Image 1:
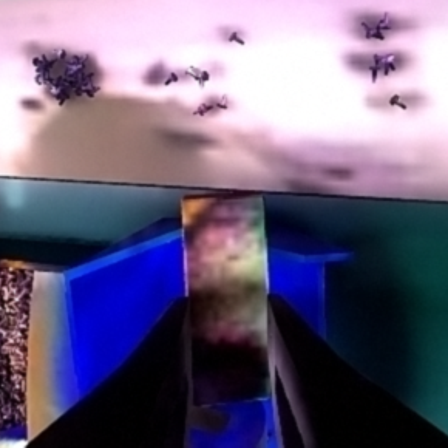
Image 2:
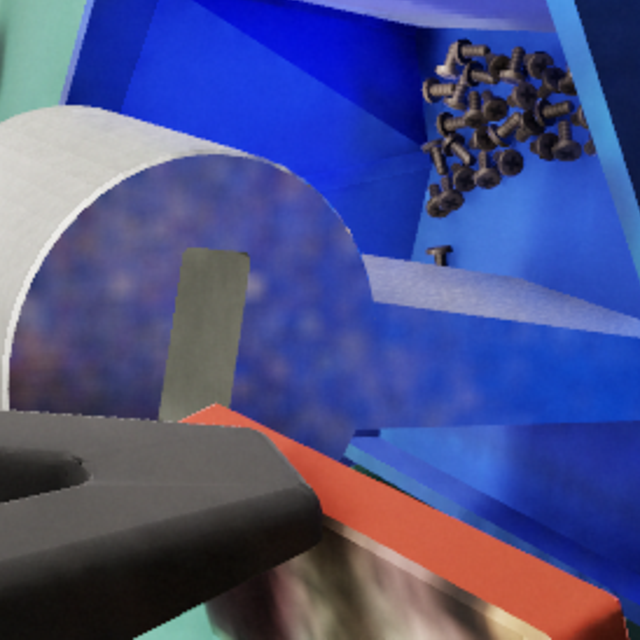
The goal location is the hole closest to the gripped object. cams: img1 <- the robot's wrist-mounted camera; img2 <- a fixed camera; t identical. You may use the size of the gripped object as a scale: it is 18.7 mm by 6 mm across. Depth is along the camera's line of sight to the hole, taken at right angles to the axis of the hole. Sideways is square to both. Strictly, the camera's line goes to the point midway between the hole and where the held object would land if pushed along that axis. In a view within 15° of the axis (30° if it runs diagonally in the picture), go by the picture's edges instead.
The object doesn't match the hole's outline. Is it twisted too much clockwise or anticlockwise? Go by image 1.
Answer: anticlockwise
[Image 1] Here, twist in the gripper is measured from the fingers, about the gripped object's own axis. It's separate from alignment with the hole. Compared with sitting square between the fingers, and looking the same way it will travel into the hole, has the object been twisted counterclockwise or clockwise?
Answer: counterclockwise
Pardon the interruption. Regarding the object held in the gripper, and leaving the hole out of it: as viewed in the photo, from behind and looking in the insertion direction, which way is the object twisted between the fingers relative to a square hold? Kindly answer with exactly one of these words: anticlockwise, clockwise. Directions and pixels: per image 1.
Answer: anticlockwise
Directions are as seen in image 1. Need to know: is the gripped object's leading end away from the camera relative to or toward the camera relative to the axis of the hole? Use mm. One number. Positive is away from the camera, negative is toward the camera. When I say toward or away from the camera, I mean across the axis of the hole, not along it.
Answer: -5.0
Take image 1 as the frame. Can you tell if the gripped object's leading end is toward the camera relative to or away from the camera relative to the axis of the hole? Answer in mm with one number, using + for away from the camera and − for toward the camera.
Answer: -5.0
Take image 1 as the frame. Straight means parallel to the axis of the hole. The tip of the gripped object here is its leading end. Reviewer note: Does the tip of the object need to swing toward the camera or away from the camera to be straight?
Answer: The tip needs to swing 4.7° away from the camera.
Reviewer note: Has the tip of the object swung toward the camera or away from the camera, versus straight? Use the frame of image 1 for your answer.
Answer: The tip has swung 4.7° toward the camera.
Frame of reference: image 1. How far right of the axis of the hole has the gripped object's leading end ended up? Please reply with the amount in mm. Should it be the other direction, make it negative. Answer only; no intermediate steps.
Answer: 10.1
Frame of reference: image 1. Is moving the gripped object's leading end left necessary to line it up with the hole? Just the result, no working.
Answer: Yes
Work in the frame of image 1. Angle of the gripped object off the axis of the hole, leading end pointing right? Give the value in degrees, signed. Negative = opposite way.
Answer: 1.3
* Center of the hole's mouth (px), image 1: (189,415)
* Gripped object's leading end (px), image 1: (231,396)
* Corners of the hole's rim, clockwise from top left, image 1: (158,397), (231,413), (223,435), (145,417)
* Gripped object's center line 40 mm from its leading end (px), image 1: (223,225)
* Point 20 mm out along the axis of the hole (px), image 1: (186,338)
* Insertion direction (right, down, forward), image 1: [0.02, 0.99, 0.12]
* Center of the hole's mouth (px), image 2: (202,358)
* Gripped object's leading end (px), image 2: (212,516)
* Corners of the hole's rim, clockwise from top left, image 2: (183,246), (251,252), (220,468), (151,467)
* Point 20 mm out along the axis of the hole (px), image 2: (310,424)
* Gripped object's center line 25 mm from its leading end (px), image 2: (390,626)
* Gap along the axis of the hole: 8.3 mm
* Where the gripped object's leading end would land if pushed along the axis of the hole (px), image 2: (172,482)
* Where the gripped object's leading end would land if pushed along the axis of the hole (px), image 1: (231,429)
